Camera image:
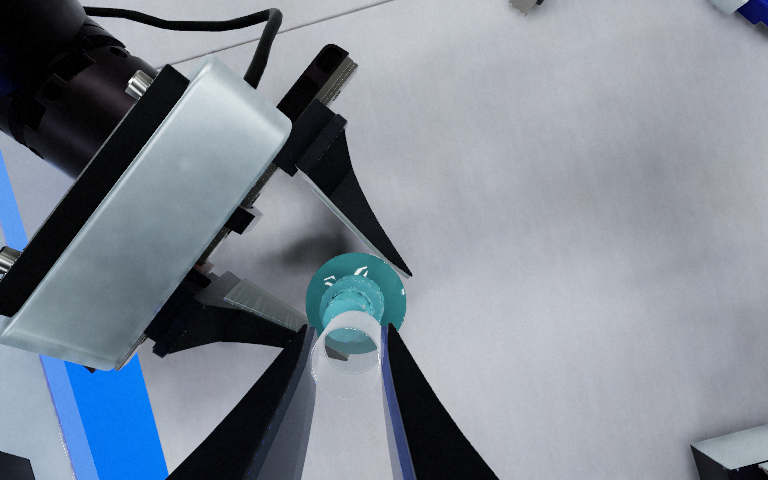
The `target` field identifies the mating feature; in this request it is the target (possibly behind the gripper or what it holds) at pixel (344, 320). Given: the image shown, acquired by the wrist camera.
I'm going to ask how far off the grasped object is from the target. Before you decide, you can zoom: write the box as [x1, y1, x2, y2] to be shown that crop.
[270, 260, 410, 400]
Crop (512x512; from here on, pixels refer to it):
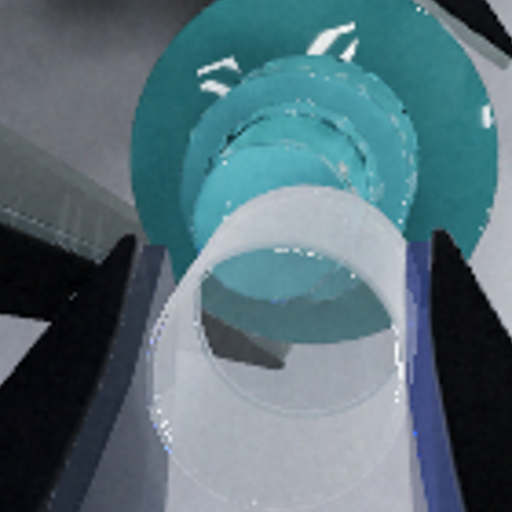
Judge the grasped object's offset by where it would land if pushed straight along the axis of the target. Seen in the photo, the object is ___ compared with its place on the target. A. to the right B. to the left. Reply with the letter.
A
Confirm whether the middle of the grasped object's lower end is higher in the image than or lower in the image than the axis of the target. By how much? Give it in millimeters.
lower, 6.6 mm
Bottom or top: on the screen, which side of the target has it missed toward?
bottom
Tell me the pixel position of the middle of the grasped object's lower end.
(307, 300)
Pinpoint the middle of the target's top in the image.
(271, 222)
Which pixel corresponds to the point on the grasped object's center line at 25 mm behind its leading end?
(277, 377)
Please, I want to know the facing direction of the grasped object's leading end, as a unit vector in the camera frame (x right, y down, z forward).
[0.01, 0.05, 1.00]
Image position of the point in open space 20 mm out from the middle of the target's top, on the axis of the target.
(240, 268)
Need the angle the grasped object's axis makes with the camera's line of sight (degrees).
13°
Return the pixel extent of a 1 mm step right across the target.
11.0
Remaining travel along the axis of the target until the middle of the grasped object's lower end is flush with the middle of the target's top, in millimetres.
Can't tell exactly when looking along the axis: probably 0 to 9 mm. A look from the side would help.
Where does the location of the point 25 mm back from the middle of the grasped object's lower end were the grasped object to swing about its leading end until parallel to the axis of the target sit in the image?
(273, 382)
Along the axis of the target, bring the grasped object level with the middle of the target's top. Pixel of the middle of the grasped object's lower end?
(308, 295)
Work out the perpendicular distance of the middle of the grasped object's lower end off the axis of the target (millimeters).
7.5 mm
